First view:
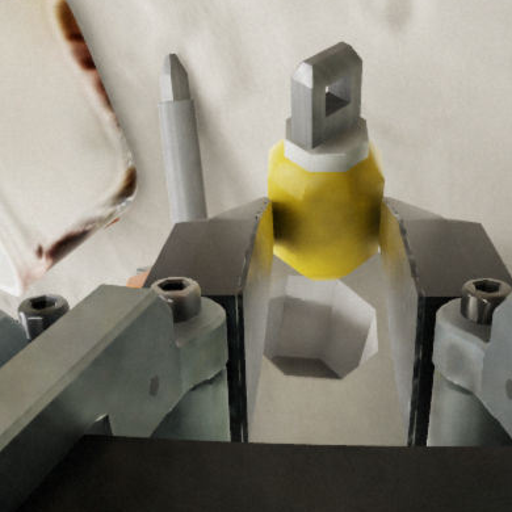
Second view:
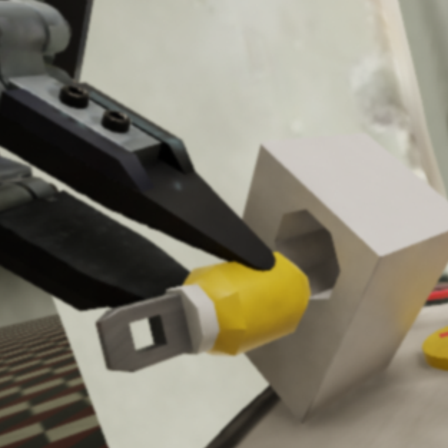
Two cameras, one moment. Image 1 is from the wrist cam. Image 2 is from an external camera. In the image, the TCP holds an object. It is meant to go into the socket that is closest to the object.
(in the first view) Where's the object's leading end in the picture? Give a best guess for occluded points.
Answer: (323,262)
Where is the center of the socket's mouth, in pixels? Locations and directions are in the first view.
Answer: (313,324)
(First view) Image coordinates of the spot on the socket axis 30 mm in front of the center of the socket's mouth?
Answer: (336,213)
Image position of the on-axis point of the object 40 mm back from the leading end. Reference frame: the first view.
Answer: (326,86)
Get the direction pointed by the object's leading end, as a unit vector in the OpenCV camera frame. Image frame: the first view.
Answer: [0.08, 0.69, 0.72]
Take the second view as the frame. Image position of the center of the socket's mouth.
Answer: (305,255)
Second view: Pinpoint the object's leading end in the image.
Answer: (296,286)
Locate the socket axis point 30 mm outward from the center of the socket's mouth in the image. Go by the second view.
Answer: (205,288)
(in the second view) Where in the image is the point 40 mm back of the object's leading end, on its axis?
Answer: (139,334)
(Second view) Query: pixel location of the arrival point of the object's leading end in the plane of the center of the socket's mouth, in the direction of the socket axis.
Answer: (323,276)
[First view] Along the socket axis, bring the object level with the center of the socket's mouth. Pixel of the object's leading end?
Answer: (316,294)
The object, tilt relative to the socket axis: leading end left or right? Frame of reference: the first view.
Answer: right
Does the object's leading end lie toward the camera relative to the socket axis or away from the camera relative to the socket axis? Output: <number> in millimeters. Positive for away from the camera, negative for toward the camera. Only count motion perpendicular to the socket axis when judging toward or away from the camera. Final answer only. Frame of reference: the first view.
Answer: 8.1
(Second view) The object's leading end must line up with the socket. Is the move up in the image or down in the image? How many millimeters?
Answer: up, 6.9 mm
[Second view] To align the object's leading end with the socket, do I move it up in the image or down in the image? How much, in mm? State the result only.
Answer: up, 6.9 mm
